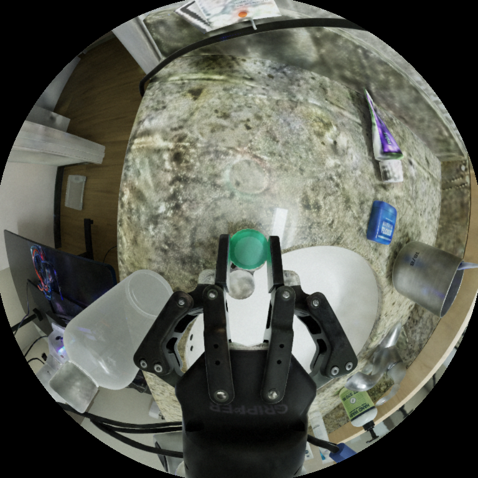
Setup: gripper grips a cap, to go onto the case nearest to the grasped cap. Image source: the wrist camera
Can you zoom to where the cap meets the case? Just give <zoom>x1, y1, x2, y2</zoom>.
<zoom>170, 190, 290, 310</zoom>
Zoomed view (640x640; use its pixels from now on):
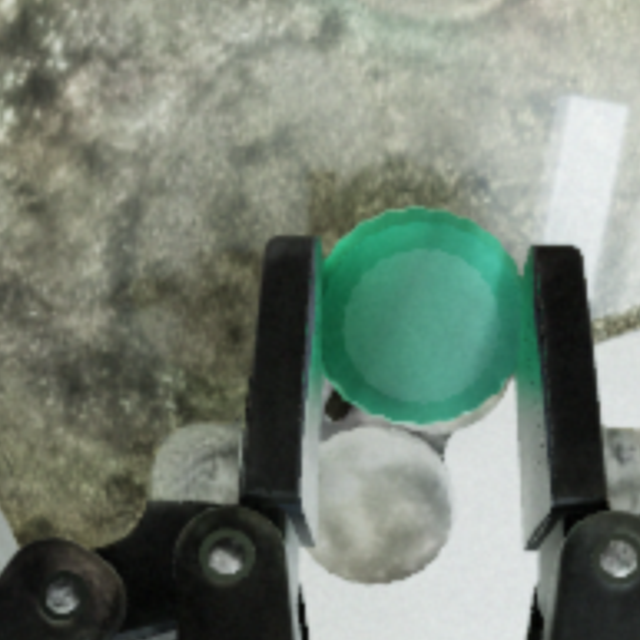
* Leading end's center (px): (417, 312)
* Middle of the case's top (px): (439, 364)
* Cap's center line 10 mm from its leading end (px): (421, 326)
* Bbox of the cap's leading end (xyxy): [310, 205, 524, 415]
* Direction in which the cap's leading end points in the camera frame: [0.00, -0.14, 0.99]
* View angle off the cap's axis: 12°
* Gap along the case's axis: 22.8 mm
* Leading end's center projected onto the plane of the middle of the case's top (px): (409, 279)
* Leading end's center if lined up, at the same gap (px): (452, 409)
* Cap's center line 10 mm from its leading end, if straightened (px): (422, 331)
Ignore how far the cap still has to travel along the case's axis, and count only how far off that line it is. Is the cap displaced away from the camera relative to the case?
No
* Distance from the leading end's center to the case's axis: 16.4 mm
